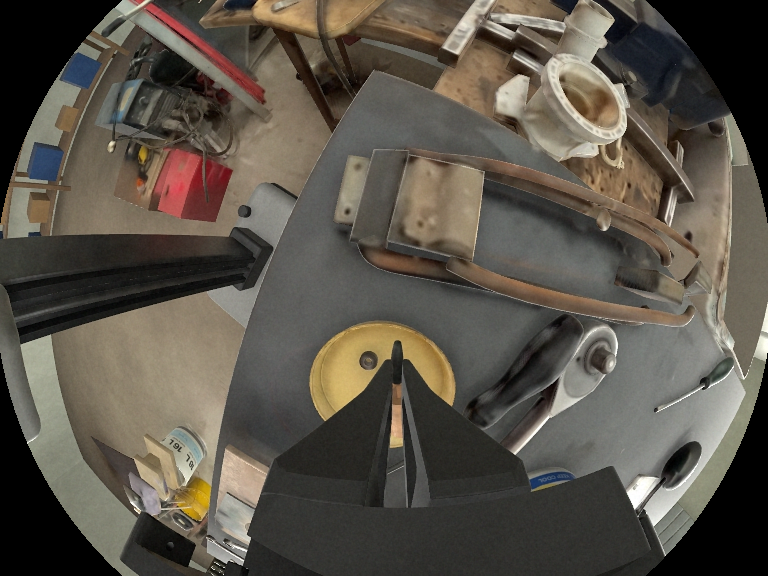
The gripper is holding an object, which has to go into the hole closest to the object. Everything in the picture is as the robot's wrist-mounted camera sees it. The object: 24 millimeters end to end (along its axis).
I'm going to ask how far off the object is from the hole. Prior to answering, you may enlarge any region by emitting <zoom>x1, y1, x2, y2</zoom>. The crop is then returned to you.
<zoom>340, 310, 470, 440</zoom>
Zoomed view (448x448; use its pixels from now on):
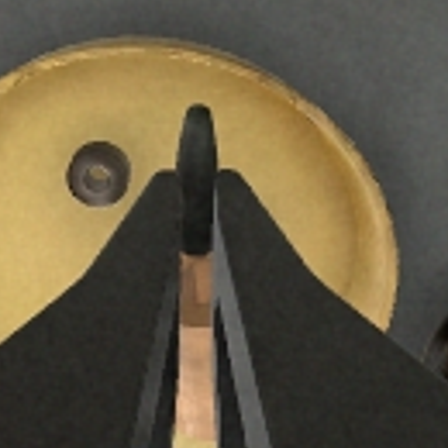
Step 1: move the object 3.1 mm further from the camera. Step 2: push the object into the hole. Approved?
No. Tilt the object's tail end 4.9° to the left and 8.7° further from the camera, pivoting on its leading end. Then make that move, and slide it straight in.
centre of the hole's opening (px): (205, 281)
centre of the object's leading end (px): (196, 245)
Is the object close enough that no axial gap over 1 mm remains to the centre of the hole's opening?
no
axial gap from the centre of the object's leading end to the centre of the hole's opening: 9.9 mm
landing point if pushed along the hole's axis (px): (202, 297)
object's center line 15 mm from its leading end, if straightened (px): (184, 154)
